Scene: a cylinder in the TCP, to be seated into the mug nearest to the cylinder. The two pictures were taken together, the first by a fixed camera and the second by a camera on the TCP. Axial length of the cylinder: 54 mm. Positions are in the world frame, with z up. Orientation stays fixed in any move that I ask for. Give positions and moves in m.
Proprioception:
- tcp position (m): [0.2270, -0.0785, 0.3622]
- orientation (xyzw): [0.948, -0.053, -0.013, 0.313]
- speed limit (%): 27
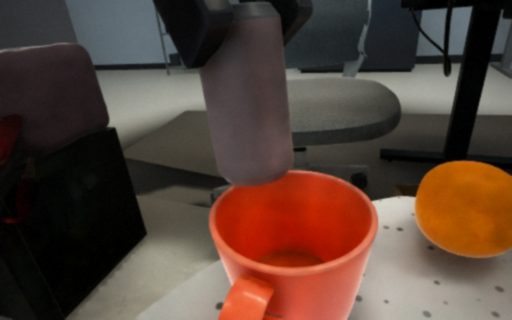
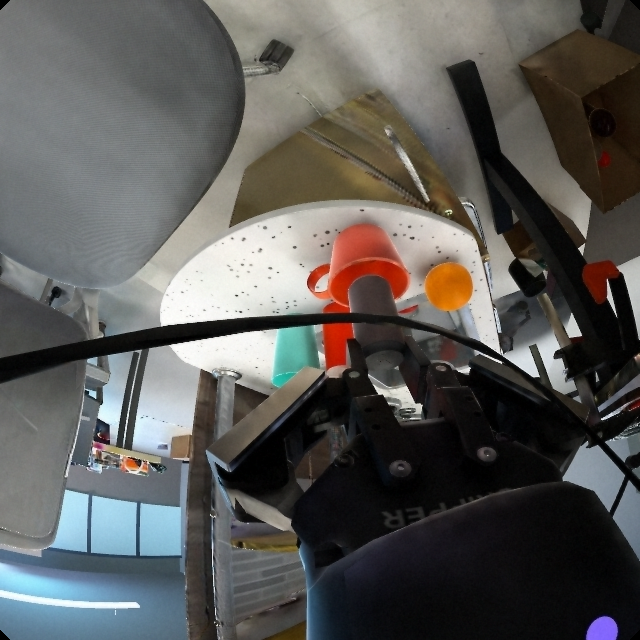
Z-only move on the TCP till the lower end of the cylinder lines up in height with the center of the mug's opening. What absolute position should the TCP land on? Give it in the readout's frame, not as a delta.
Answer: [0.2270, -0.0785, 0.3510]

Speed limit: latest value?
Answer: 27%
